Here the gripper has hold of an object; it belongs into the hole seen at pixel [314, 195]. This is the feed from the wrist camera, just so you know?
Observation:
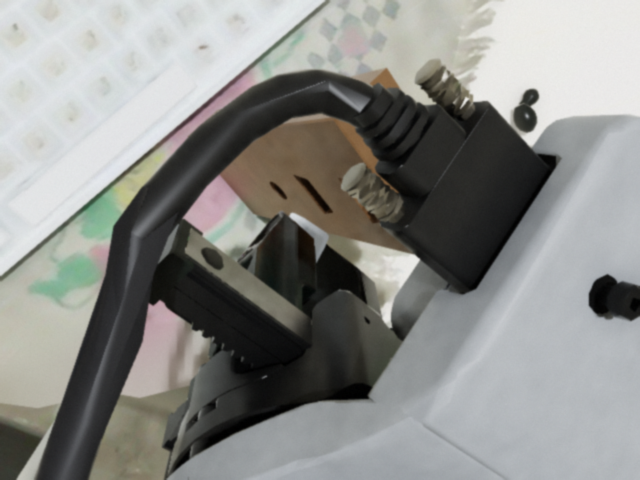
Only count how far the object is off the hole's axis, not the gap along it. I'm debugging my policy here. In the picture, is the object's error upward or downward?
Downward
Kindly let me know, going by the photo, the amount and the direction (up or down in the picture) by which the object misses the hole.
Down, 7 mm
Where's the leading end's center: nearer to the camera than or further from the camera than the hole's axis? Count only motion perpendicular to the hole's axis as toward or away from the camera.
nearer
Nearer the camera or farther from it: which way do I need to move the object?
Farther from it.
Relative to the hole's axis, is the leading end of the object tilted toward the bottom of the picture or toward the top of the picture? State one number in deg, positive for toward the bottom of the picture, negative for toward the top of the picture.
-19
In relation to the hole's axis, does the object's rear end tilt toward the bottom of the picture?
yes
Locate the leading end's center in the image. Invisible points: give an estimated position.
(313, 222)
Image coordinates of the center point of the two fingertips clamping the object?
(304, 236)
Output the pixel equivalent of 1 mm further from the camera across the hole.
0.8
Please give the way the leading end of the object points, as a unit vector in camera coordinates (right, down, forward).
[0.41, -0.87, 0.26]
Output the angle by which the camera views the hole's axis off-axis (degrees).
73°
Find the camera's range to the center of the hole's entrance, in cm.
22.1 cm
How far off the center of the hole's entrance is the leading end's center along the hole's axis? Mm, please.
11 mm
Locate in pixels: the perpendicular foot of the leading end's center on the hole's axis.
(294, 215)
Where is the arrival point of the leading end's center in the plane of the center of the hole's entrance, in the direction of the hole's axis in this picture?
(335, 201)
